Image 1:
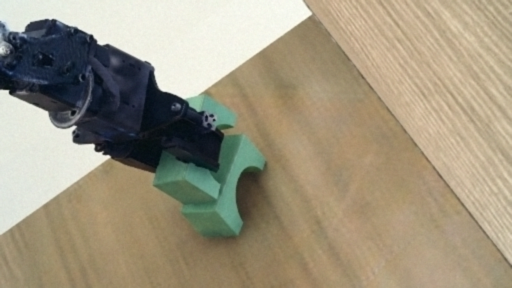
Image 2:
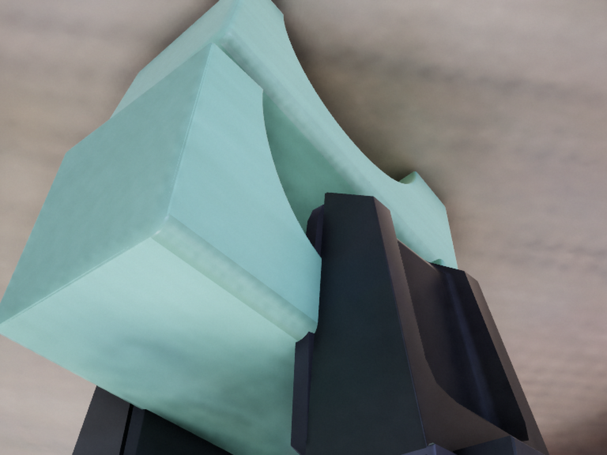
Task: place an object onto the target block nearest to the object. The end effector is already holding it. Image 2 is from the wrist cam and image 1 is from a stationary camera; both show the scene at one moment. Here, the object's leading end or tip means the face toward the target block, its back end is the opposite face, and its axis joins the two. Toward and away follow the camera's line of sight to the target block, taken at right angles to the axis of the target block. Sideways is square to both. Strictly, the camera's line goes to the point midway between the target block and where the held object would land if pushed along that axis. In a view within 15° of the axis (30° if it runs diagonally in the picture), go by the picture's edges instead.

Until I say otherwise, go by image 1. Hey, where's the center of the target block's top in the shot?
(211, 172)
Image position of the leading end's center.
(211, 159)
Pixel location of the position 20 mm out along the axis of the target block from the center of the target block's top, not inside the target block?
(195, 153)
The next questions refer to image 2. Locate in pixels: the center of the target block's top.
(289, 225)
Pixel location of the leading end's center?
(287, 226)
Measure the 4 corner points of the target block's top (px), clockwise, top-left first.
(90, 145), (224, 28), (465, 296), (336, 369)
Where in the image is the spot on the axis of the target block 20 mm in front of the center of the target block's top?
(280, 302)
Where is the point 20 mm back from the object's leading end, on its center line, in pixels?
(274, 337)
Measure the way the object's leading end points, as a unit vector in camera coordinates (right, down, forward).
[0.07, -0.74, 0.67]
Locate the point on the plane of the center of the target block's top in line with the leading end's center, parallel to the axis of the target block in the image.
(290, 199)
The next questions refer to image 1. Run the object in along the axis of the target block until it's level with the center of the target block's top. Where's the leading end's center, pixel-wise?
(217, 167)
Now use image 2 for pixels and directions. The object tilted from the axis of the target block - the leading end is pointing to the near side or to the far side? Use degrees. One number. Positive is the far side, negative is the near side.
-14
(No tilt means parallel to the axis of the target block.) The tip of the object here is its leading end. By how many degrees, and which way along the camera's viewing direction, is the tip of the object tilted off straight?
14° toward the camera
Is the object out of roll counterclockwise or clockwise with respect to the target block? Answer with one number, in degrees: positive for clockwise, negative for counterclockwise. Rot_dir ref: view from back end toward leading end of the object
0
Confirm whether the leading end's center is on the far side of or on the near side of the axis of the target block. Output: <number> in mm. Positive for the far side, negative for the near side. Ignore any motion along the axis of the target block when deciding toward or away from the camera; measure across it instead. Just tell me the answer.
-5.0
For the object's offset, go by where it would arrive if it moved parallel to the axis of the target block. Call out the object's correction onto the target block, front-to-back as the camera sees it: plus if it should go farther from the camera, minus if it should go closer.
+5.0 mm
